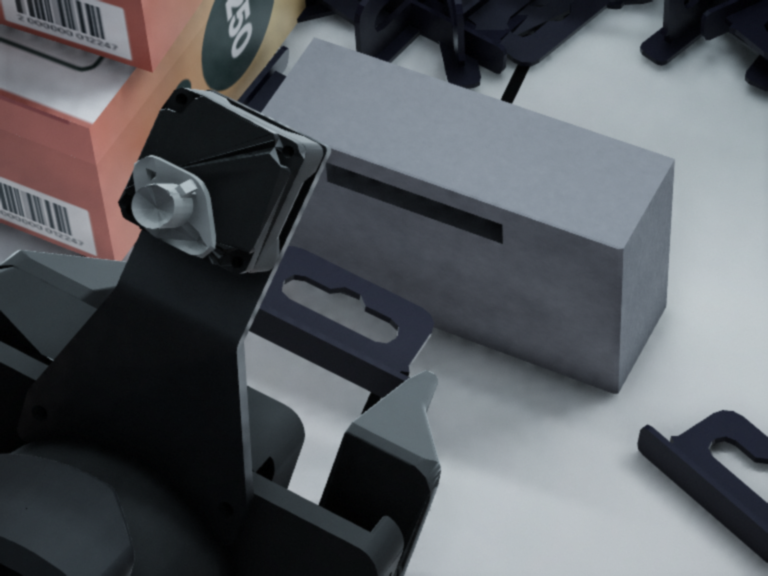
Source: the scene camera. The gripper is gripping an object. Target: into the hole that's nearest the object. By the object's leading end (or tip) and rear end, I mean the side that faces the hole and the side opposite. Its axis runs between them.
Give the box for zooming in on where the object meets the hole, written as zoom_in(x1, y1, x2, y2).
zoom_in(150, 120, 550, 520)
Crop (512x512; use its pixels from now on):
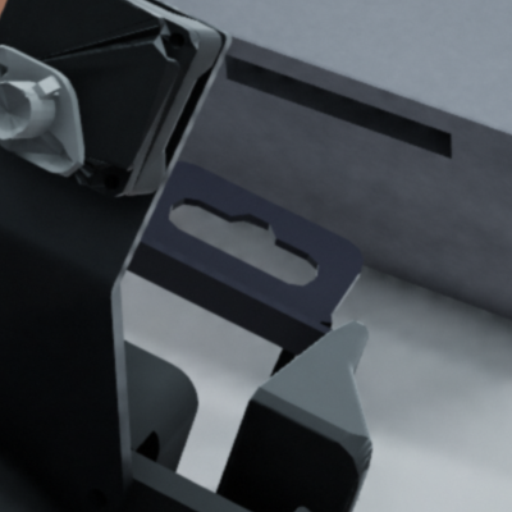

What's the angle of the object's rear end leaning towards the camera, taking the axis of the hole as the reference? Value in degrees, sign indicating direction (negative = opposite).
6

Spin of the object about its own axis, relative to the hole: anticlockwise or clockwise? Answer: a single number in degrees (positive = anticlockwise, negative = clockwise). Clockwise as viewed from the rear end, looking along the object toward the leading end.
-10

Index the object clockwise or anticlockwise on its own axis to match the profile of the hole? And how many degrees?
anticlockwise, 10°

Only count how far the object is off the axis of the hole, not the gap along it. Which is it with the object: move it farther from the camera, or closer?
Move it farther from the camera, 3 mm.

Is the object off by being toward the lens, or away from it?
Toward the lens, 3 mm.
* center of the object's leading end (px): (270, 205)
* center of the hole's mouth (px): (337, 105)
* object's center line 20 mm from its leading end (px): (219, 277)
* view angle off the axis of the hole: 55°
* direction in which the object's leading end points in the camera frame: [0.45, -0.63, 0.63]
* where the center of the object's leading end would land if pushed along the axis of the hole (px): (340, 96)
